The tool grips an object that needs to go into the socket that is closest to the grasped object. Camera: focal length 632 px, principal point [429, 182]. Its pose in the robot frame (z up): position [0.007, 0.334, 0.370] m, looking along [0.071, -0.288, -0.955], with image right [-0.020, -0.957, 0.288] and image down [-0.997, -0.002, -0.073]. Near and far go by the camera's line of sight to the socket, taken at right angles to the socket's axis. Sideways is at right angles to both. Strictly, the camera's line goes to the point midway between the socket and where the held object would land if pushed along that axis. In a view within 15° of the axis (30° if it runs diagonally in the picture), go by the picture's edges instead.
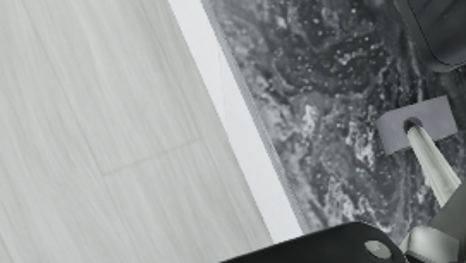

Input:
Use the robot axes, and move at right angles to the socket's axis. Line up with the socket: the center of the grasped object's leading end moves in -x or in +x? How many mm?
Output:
+x, 6.3 mm
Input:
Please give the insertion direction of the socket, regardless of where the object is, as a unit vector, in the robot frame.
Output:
[0.00, 0.00, -1.00]
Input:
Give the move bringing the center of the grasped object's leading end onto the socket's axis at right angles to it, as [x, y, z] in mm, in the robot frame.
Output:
[6.3, -1.2, 0.0]
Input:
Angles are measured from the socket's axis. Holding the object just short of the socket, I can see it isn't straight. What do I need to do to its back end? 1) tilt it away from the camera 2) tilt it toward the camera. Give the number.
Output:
1
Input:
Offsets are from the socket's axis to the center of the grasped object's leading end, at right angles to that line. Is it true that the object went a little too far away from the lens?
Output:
No
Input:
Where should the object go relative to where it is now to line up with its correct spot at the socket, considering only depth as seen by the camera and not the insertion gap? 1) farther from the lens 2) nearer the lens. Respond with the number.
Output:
1
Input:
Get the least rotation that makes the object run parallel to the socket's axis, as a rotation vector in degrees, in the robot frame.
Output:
[11, 17, 0]
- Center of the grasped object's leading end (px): [416, 134]
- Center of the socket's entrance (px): [413, 126]
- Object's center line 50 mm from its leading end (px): [425, 150]
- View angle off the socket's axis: 18°
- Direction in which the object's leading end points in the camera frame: [-0.10, -0.21, 0.97]
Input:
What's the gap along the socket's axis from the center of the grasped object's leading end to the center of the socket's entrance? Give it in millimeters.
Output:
Hard to tell from this far: probably 0 to 17 mm. A closer look would help.
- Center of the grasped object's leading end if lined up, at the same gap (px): [418, 123]
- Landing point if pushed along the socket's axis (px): [411, 137]
